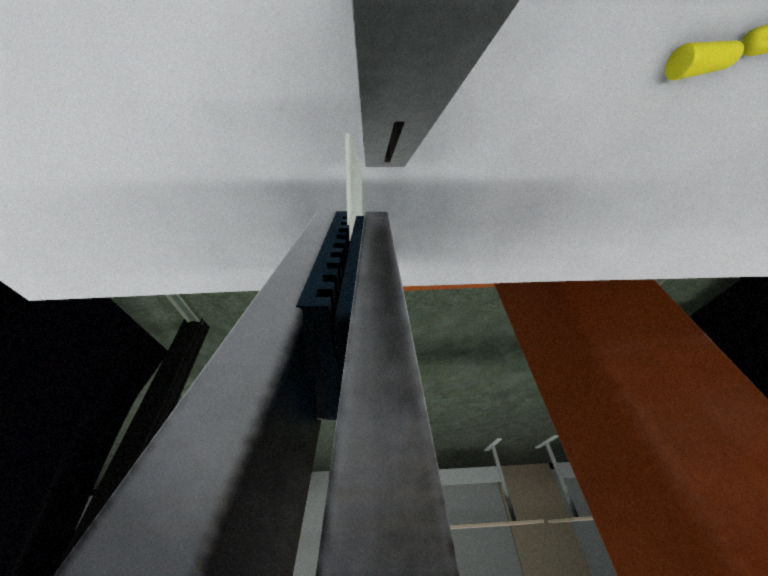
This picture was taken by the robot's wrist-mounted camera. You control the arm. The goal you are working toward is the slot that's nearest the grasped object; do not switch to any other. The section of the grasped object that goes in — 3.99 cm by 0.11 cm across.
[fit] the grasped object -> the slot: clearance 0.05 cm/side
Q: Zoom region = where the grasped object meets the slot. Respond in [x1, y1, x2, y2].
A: [280, 70, 450, 240]
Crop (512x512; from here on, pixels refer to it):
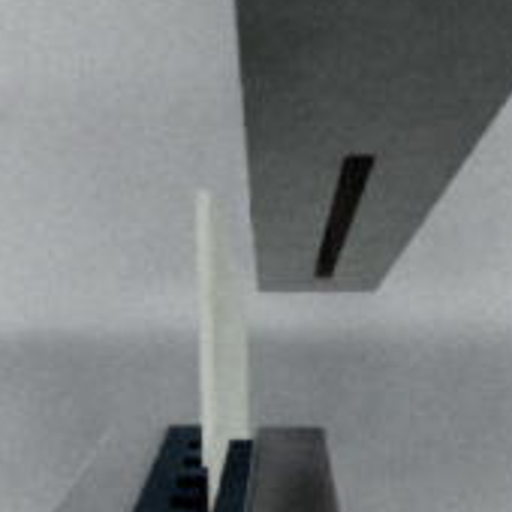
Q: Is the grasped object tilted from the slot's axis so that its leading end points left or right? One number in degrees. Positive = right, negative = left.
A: +1.1
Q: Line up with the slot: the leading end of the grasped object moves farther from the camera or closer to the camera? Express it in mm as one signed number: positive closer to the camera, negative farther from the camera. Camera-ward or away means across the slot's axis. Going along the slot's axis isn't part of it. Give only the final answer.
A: +2.2
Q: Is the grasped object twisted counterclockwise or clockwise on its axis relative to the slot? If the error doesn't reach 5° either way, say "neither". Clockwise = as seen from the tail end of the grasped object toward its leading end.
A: neither
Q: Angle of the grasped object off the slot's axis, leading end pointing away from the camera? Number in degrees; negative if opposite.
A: -1.1
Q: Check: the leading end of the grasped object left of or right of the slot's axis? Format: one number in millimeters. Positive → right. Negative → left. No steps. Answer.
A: -9.6
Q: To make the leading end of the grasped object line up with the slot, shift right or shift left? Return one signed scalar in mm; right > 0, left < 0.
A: +9.6
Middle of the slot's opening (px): (336, 233)
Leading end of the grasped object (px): (227, 250)
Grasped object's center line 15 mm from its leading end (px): (230, 424)
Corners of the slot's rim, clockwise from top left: (344, 154), (376, 154), (331, 278), (312, 278)
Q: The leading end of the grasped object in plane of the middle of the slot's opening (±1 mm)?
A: Yes
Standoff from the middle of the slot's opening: 0.9 mm
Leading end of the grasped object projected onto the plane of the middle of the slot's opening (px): (227, 240)
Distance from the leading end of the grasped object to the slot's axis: 9.9 mm
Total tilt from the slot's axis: 1.6°
